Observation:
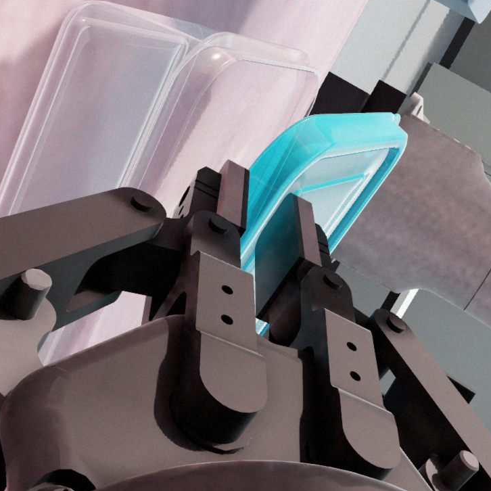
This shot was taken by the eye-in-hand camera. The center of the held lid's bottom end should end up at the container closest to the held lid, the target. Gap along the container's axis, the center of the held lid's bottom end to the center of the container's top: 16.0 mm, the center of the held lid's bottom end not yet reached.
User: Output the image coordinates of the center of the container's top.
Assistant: x=203, y=232
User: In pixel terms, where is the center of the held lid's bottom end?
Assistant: x=252, y=267
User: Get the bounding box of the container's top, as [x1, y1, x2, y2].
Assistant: [42, 47, 331, 437]
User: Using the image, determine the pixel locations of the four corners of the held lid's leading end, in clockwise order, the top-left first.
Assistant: x=282, y=115, x=406, y=111, x=235, y=351, x=69, y=450
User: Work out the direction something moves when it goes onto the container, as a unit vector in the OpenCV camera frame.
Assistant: [-0.84, -0.51, 0.19]
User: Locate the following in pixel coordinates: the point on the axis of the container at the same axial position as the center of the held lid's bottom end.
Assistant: x=240, y=256
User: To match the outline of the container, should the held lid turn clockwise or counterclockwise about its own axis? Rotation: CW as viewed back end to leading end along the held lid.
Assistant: clockwise
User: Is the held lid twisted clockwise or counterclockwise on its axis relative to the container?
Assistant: counterclockwise
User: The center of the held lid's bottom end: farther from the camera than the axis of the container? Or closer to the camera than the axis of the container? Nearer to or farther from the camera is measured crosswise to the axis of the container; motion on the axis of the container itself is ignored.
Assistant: farther
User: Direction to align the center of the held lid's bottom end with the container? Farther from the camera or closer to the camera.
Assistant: closer
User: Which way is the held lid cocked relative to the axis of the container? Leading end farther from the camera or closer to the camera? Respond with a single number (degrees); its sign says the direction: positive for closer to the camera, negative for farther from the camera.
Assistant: -1
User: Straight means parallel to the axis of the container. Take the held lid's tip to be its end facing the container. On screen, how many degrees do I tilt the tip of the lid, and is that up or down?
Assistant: 9°, down
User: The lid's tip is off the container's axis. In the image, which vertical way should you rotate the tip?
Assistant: Down
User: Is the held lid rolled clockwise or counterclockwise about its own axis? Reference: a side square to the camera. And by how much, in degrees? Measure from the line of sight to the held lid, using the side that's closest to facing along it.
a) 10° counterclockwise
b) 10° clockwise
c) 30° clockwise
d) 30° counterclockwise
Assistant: d
